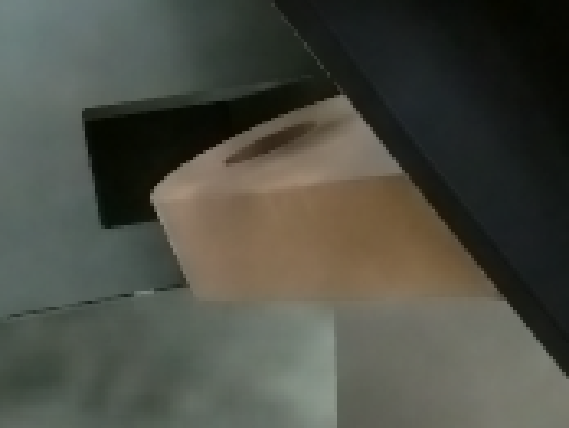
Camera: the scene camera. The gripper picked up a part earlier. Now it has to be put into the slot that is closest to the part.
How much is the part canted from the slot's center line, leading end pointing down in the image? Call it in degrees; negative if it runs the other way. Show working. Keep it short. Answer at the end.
Leading end at [233, 194]
20 mm back along its center line: [364, 189]
If it were straight, that would be at [359, 169]
The difference has a component of 20.1 px down in the image
At about 14.99 px/mm, that's 20.1 / 14.99 = 1.3 mm
Its rear end leans asin(1.3 / 20) = 4° that way, so its leading end points up in the image
Answer: -4

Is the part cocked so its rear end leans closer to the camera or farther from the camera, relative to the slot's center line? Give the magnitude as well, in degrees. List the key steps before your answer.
If it were straight, the part would be seen about 26° from end-on
It's seen about 26° from end-on
Its rear end leans 26 - 26 = 0°
Answer: 0°

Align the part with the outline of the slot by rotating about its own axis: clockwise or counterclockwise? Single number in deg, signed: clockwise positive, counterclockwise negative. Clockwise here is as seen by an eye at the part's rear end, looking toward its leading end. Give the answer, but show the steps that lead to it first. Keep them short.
Across its leading end, its midline runs from [212, 146] to [255, 242]
Matched to the slot, that would run from [225, 142] to [242, 247]
So it's rolled about 17° counterclockwise
Answer: 17

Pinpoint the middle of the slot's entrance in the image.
[210, 150]

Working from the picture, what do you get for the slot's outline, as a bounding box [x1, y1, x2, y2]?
[80, 75, 337, 229]

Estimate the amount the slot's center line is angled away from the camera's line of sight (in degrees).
26°

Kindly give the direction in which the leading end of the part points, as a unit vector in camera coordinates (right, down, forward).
[-0.34, 0.20, 0.92]

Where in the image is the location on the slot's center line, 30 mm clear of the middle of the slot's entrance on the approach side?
[402, 103]

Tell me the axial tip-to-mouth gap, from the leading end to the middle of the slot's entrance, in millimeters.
3.4 mm

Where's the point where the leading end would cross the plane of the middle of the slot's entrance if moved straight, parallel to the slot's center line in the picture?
[215, 198]
